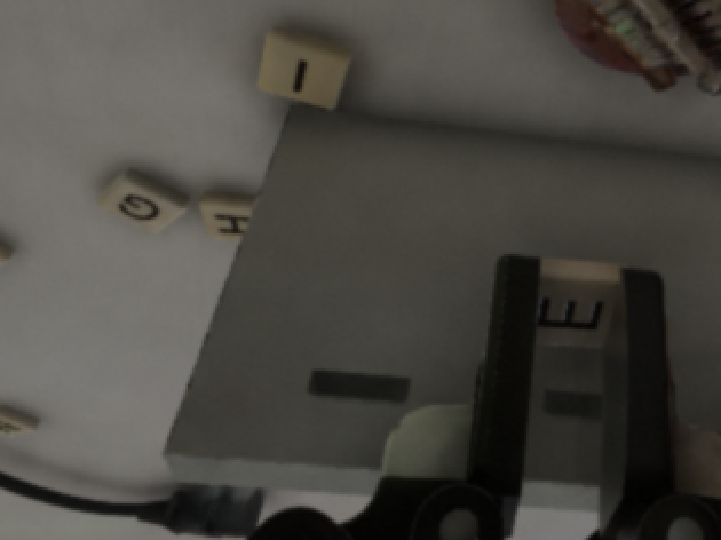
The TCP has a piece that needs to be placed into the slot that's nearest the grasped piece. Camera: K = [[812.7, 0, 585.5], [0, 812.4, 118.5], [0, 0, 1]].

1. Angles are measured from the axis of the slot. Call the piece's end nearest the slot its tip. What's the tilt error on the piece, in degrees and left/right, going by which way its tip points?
2.5° right
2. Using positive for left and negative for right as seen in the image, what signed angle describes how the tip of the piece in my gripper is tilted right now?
-2.5°
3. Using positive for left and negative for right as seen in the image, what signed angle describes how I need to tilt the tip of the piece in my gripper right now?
2.5°
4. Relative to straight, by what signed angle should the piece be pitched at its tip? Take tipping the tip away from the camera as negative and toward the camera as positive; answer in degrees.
-7.3°
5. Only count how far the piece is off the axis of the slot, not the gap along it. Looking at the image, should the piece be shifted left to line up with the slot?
No
